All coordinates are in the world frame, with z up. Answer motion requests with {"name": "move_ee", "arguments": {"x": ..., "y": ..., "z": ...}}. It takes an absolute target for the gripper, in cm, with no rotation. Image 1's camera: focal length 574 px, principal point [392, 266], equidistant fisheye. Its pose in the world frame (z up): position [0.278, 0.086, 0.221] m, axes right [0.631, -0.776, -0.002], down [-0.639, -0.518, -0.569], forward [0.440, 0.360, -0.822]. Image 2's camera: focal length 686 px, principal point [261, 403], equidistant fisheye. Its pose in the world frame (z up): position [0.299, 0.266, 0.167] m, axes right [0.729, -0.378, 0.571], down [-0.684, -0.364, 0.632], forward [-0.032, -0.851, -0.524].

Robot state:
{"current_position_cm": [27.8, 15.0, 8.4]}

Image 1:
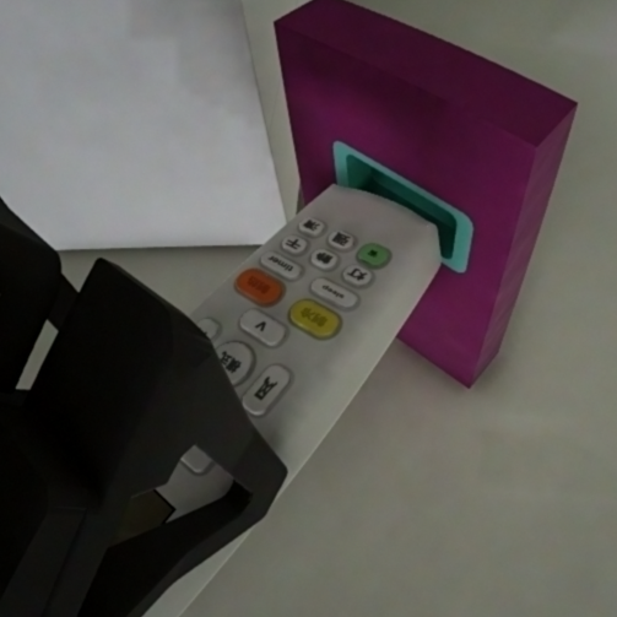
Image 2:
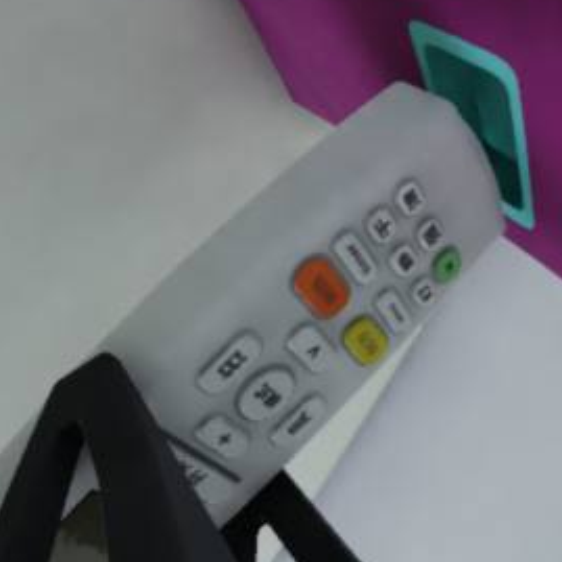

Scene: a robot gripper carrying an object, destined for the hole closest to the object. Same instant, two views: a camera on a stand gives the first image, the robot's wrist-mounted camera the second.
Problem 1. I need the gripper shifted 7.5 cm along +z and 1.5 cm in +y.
{"name": "move_ee", "arguments": {"x": 27.8, "y": 16.5, "z": 15.9}}
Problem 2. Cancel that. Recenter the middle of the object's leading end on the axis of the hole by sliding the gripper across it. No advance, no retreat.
{"name": "move_ee", "arguments": {"x": 27.8, "y": 15.1, "z": 8.4}}
